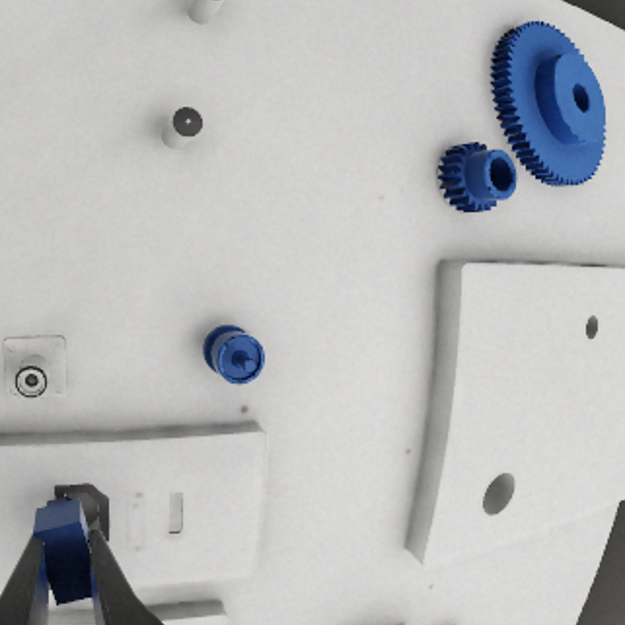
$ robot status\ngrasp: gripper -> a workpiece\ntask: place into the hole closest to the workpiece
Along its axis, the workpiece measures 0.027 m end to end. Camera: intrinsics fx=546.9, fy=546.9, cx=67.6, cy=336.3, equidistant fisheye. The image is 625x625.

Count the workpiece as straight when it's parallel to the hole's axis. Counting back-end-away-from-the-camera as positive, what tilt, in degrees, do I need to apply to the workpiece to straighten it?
7 degrees
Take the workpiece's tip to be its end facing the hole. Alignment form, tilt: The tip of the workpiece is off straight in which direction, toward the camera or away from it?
The tip is off straight by 7° away from the camera.
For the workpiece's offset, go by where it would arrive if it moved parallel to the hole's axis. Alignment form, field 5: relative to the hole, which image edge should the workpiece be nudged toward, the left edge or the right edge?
Right edge
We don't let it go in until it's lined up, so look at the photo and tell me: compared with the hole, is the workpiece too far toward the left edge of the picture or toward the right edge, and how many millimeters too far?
Toward the left edge, 4 mm
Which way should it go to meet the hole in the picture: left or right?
Right
